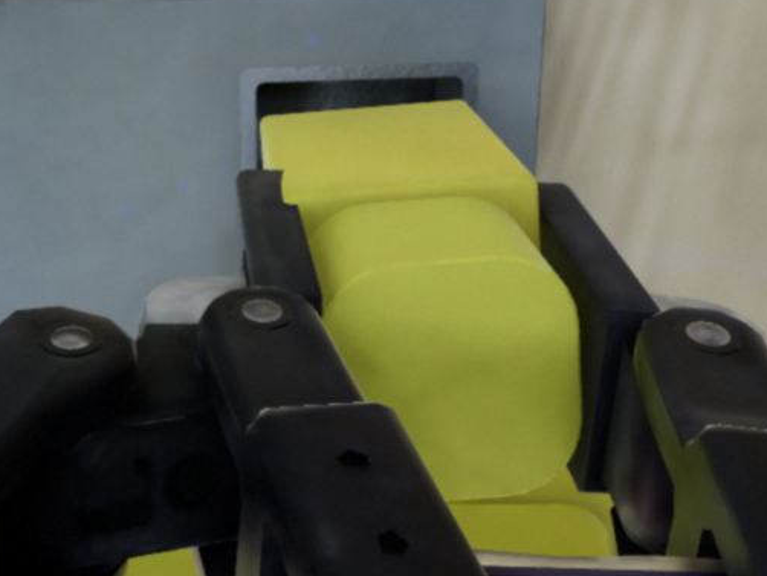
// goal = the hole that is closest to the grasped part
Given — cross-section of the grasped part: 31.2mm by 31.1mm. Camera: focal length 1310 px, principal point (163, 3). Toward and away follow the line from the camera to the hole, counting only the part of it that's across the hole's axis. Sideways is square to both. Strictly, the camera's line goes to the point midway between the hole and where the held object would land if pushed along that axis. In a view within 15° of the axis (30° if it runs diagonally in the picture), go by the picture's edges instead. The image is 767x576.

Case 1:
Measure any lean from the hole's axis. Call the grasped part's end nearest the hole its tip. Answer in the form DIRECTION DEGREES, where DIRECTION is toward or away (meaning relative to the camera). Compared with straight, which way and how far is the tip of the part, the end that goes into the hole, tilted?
away 7.3
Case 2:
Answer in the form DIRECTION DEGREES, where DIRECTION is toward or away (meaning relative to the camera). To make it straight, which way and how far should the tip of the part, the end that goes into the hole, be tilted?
toward 7.3
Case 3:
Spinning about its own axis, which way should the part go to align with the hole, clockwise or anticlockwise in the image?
It should go clockwise.
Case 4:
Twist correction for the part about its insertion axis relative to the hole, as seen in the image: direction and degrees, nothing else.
clockwise 3.3°
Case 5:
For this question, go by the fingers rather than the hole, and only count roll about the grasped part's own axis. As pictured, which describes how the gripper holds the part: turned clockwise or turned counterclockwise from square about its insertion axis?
It's held turned counterclockwise from square.
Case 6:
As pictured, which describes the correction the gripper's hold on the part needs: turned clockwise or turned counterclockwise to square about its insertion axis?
It needs to be turned clockwise.
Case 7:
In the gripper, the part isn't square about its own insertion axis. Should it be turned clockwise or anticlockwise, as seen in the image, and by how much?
clockwise, 7.4°
